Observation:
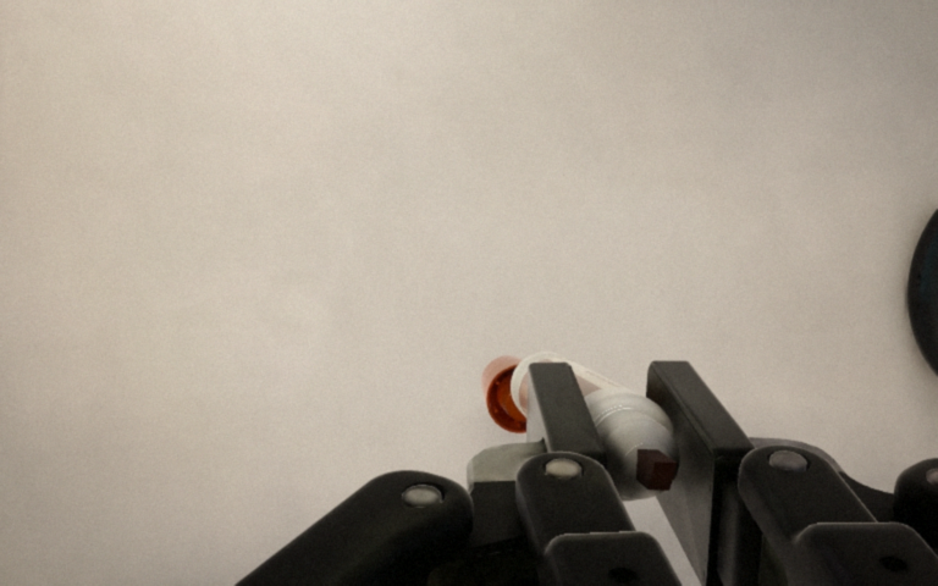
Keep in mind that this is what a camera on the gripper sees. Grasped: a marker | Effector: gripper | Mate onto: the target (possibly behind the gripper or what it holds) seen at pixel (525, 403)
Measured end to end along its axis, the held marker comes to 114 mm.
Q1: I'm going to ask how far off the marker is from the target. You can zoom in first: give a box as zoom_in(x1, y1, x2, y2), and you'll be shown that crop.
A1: zoom_in(500, 300, 640, 440)
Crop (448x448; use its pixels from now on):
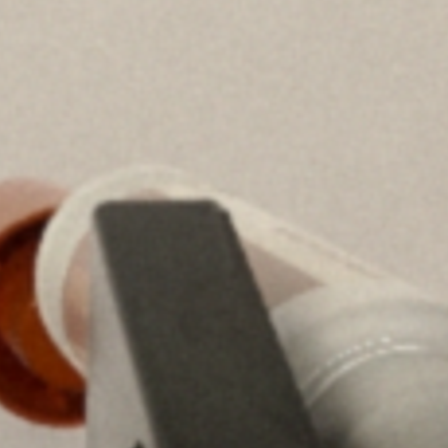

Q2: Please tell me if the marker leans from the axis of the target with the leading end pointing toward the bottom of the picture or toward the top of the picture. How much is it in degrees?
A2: 5° down

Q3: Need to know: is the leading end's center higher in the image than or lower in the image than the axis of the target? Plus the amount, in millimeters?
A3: 5 mm higher

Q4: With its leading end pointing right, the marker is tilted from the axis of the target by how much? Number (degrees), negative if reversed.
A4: 3

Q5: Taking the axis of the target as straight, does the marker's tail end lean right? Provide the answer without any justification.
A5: No

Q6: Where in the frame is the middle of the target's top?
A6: (81, 331)

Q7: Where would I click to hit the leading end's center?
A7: (145, 277)

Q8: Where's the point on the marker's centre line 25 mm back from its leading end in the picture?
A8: (195, 316)

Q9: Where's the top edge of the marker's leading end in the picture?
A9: (145, 164)

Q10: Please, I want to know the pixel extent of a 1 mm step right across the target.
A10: 12.5

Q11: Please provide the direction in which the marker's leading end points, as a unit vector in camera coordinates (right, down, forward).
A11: [-0.06, -0.01, 1.00]

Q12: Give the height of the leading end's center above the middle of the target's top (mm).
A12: 2

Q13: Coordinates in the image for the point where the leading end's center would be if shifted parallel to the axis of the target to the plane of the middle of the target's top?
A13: (140, 272)

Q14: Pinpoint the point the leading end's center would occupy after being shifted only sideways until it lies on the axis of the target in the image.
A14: (85, 336)
